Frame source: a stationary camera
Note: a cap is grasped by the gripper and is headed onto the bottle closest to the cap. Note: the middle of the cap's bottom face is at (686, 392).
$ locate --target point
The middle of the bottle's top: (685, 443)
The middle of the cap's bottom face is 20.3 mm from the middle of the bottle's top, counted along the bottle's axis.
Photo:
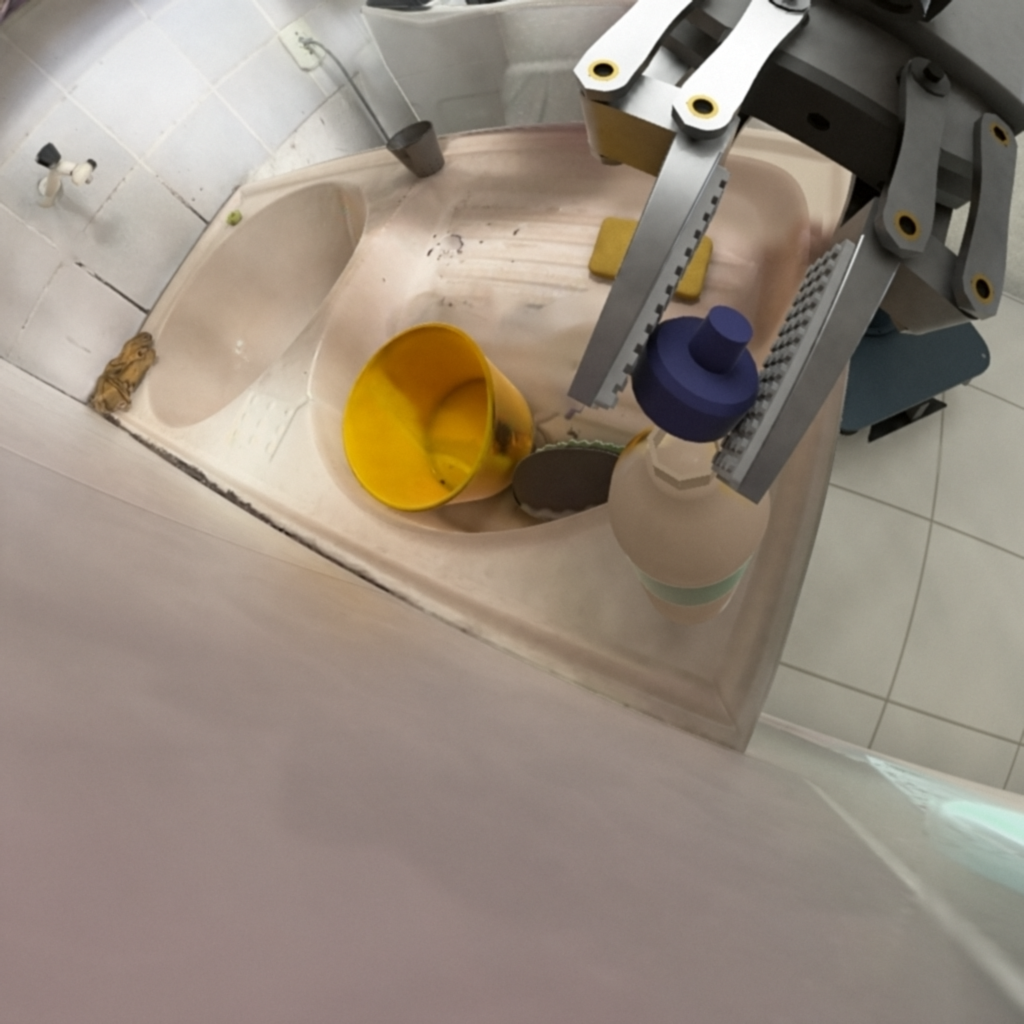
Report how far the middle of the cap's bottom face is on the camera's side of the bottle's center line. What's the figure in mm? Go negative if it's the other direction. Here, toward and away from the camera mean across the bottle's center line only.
-2.3

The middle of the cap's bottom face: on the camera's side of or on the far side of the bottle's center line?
Far side

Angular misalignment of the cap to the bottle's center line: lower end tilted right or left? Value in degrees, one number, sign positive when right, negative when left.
-25.3

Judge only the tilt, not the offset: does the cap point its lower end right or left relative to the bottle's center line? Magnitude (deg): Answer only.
25.3° left

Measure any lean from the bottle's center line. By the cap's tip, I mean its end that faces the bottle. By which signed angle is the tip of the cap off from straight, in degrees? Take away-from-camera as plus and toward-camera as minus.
-6.5°

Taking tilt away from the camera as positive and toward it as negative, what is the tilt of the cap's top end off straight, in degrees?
+6.5°

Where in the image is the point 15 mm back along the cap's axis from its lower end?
(715, 347)

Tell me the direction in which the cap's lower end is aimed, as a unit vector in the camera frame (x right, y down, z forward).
[-0.10, 0.38, 0.92]

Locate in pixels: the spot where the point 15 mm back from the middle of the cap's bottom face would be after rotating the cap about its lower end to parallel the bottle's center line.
(683, 351)

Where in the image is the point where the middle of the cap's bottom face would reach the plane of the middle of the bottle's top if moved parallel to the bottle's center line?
(689, 434)
